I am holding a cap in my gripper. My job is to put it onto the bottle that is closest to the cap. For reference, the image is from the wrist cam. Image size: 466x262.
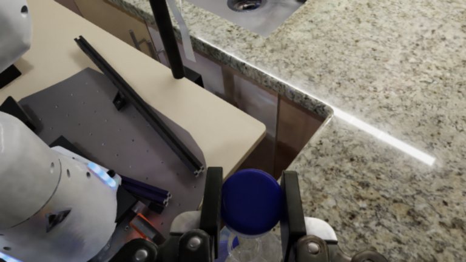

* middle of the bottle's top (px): [243, 240]
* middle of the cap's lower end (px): [249, 208]
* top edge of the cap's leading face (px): [248, 179]
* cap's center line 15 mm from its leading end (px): [250, 202]
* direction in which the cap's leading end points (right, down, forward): [0.00, 0.42, 0.91]
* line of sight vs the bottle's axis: 15 degrees

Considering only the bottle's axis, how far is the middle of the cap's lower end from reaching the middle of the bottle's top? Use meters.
Unclear when looking along the axis: about 0.0840 to 0.1120 m. A side view would help.
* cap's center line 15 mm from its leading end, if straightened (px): [248, 197]
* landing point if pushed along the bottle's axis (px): [254, 254]
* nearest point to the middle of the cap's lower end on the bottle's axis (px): [233, 188]

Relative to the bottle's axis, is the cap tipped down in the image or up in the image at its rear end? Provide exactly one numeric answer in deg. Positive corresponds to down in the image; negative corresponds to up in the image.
9

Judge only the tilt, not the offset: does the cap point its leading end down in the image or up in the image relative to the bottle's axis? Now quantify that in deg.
9 degrees up

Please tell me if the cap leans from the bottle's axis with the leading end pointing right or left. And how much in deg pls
5 degrees left

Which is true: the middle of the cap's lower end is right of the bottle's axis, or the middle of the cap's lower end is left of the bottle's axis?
right

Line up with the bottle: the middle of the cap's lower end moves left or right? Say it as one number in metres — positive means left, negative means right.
0.0084

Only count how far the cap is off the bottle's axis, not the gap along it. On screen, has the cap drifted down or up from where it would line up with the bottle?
Down
